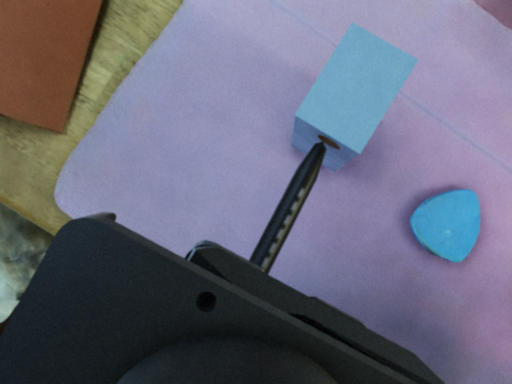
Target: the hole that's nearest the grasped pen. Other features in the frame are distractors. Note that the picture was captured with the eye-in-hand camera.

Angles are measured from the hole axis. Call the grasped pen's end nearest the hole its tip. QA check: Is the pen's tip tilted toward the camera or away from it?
The tip is tilted 4.4° away from the camera.
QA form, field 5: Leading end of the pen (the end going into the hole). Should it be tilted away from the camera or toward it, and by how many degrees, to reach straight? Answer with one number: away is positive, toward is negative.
-4.4°
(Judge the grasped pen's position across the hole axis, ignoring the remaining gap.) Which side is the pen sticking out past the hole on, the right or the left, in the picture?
left
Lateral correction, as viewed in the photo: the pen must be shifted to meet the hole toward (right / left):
Right
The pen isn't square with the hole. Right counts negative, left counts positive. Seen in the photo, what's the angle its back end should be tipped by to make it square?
4.4°
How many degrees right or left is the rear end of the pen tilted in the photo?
4.4° right.
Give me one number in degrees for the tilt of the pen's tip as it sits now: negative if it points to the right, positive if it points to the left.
+4.4°
